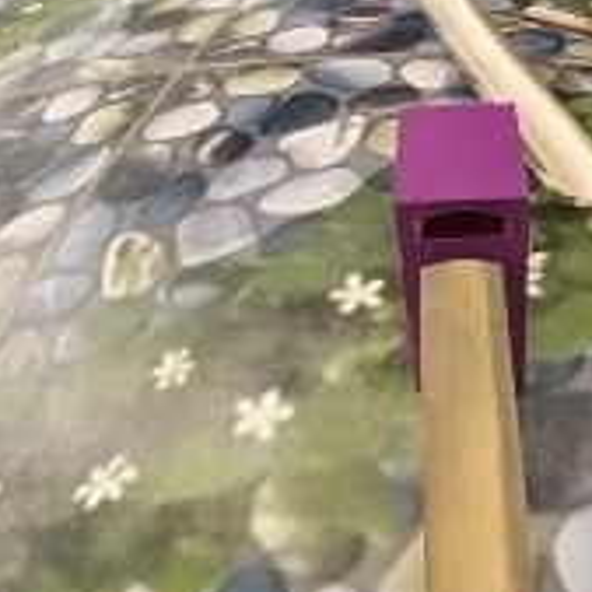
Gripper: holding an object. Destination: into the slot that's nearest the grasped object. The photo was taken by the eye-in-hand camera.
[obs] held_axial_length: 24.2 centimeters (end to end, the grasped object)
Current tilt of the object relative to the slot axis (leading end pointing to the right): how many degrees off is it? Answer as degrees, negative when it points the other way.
0
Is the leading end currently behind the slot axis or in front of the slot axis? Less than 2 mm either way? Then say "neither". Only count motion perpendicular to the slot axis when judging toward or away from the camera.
behind
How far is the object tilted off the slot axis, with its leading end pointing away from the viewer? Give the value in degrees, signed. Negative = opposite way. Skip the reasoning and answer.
0
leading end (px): (461, 269)
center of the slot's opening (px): (462, 224)
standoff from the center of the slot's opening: 15.7 mm
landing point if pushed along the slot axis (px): (459, 234)
